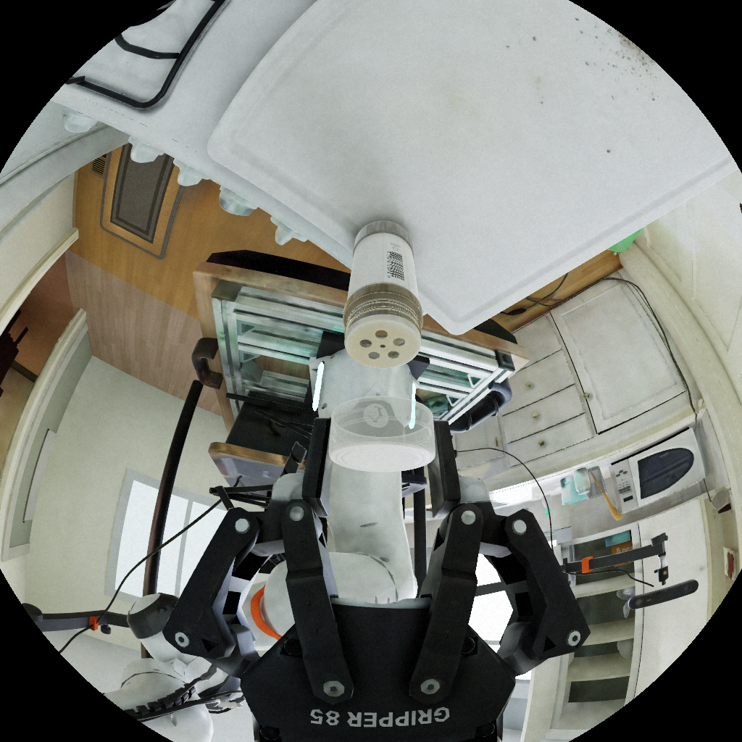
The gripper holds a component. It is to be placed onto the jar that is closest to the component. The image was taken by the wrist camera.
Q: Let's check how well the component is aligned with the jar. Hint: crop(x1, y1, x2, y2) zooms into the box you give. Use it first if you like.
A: crop(290, 260, 530, 500)
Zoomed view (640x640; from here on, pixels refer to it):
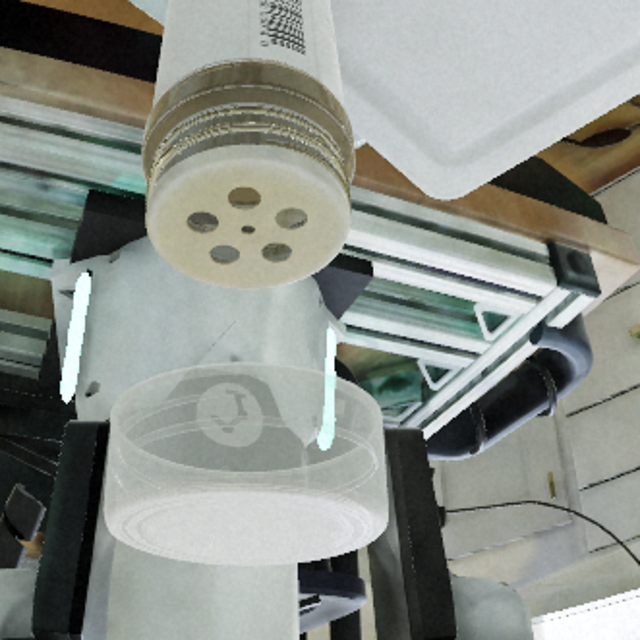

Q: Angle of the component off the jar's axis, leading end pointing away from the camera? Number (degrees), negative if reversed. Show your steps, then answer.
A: If it were straight, the component would be seen about 64° from end-on
It's seen about 66° from end-on
Its back end leans 66 - 64 = 2° farther from the camera, so its leading end points closer to the camera
Answer: -2

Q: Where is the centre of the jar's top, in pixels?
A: (248, 231)

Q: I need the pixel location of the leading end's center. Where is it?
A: (246, 426)

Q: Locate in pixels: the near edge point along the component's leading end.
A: (246, 361)

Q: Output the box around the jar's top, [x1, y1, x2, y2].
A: [145, 156, 348, 290]

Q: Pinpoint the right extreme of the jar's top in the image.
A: (351, 231)

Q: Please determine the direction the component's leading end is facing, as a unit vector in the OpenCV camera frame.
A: [0.03, -0.84, 0.55]

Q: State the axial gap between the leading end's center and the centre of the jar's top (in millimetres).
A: 41.3 mm

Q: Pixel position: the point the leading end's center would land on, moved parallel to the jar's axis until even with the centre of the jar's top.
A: (246, 231)

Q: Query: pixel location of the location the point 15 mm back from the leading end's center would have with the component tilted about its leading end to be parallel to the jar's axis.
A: (245, 513)

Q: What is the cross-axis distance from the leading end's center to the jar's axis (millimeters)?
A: 0.2 mm
